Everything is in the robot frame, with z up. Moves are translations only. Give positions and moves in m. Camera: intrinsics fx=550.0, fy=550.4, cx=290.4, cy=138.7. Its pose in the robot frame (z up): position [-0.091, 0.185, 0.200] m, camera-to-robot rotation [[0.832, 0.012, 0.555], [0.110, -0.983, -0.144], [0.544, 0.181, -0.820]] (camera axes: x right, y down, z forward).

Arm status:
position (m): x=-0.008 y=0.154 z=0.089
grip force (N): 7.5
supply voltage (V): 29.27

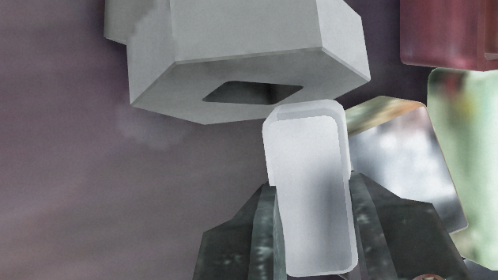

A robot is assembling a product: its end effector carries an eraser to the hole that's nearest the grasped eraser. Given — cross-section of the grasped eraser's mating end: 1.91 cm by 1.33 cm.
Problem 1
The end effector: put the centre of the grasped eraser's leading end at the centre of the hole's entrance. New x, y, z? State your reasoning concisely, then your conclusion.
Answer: Now at x=-0.008 y=0.154 z=0.089
Move by x=-0.002 y=0.000 z=-0.022
x: -0.008 - 0.002 = -0.010
y: 0.154 + 0.000 = 0.154
z: 0.089 - 0.022 = 0.067
Final answer: x=-0.010 y=0.154 z=0.067
